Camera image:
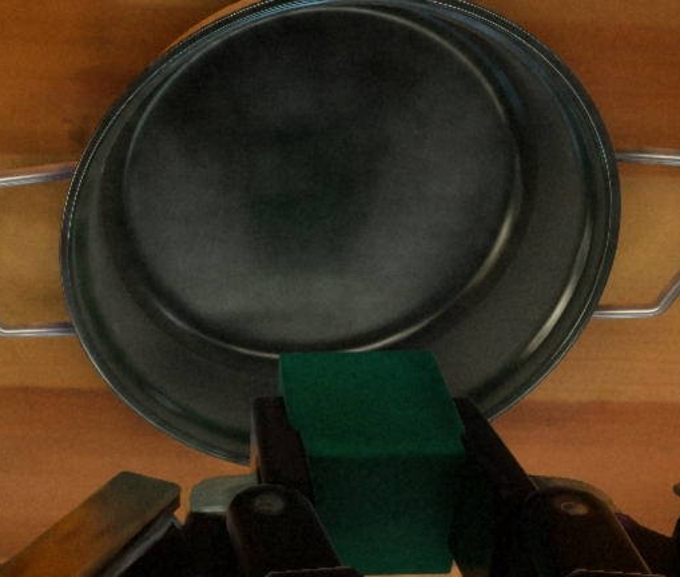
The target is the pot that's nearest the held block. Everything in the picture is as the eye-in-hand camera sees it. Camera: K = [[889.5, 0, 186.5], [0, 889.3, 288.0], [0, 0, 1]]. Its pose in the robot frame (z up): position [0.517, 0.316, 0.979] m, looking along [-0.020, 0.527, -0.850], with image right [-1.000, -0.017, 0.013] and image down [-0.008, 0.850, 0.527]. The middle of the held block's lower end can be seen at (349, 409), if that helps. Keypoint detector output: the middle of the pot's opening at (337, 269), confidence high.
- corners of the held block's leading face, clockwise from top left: (278, 351), (433, 348), (415, 462), (273, 465)
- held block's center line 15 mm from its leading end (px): (363, 462)
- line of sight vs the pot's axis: 32 degrees
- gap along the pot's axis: 1.6 mm
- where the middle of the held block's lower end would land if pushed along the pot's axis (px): (348, 404)
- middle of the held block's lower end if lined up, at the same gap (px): (338, 273)
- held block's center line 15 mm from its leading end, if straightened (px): (363, 462)

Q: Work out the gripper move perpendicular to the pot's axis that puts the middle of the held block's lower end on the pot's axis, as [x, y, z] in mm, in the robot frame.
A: [5.6, -31.1, 0.0]

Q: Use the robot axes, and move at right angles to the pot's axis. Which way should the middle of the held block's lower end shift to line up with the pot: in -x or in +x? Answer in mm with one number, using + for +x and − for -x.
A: +5.6

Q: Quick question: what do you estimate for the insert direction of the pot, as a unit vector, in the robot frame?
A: [0.00, 0.00, -1.00]

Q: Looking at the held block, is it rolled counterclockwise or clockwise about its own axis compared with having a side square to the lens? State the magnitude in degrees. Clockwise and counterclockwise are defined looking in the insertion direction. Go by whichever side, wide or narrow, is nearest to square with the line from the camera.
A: 15 degrees clockwise

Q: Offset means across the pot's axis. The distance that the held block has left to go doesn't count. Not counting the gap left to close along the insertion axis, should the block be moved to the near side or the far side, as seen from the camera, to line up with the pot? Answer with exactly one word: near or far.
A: near

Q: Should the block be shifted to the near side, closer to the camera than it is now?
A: Yes

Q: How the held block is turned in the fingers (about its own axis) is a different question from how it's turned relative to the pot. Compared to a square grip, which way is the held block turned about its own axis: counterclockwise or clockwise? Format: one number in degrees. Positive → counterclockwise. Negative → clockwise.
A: +1
